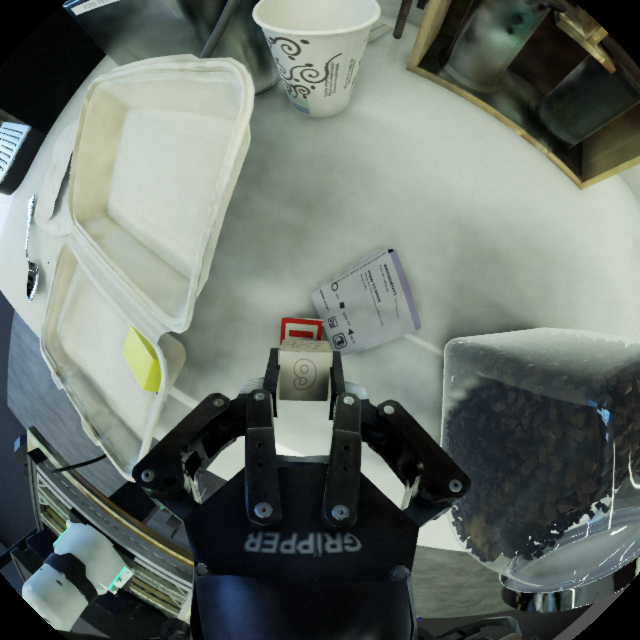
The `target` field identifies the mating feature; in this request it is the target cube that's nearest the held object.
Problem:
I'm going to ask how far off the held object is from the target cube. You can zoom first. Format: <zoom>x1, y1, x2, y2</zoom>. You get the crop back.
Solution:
<zoom>220, 300, 360, 440</zoom>
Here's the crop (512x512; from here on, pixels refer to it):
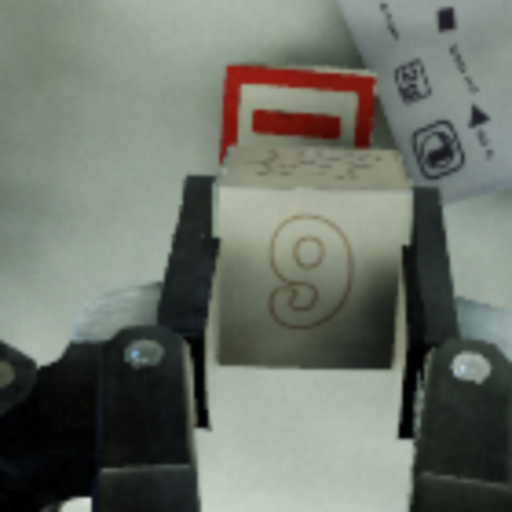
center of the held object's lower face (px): (311, 227)
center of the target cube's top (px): (294, 146)
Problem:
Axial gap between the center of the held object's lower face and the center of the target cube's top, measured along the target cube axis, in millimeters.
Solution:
Hard to tell from nearly end-on: probably 9 to 30 mm. A side view would help.
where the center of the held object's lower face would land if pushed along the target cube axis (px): (315, 213)
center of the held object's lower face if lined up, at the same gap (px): (288, 155)
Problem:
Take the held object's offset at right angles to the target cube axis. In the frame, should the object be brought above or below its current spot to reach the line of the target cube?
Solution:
Above
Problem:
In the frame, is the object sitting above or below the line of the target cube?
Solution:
Below
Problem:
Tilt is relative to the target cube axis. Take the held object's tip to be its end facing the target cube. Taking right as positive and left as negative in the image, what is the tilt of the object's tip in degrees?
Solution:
-3.7°
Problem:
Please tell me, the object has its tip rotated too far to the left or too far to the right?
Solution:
Too far to the left.
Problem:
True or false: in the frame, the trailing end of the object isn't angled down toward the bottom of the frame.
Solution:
False
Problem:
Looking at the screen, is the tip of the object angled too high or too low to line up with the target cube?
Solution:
Too high
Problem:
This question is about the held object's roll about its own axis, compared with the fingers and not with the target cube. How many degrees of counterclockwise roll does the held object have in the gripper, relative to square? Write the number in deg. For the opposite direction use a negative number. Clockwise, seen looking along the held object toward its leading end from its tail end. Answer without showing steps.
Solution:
1.0
